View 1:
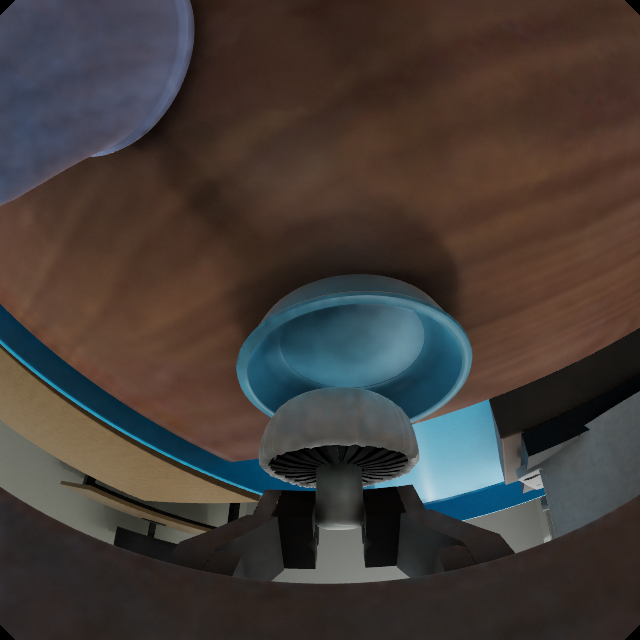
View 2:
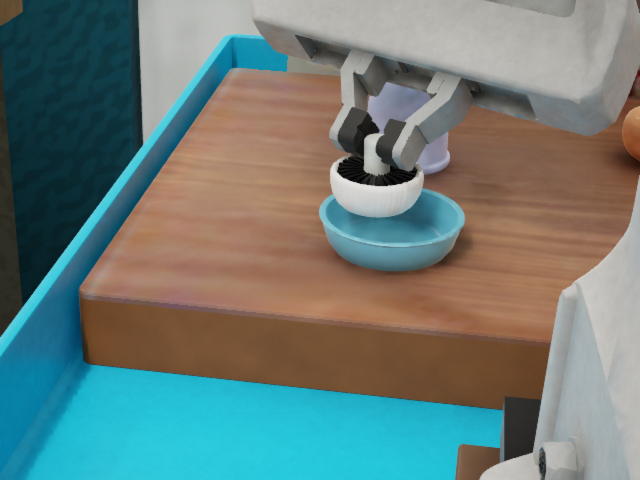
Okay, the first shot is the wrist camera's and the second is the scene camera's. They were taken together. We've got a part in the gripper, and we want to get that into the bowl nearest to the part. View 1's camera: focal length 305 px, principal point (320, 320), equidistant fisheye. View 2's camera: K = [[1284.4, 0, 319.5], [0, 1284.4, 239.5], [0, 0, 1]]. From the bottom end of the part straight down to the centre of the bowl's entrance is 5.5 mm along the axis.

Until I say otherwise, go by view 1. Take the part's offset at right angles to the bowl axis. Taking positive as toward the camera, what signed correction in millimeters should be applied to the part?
+6.8 mm
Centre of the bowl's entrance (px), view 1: (356, 387)
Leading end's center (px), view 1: (338, 414)
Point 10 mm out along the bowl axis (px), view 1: (358, 415)
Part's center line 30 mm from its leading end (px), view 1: (339, 508)
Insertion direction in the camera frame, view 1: [0.02, -0.70, 0.72]
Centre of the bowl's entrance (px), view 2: (392, 212)
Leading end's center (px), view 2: (375, 203)
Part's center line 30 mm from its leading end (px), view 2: (377, 147)
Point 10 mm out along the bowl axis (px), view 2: (393, 194)
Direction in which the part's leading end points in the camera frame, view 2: [-0.02, 0.90, 0.44]
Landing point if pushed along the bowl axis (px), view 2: (374, 213)
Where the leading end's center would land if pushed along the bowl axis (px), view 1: (337, 399)
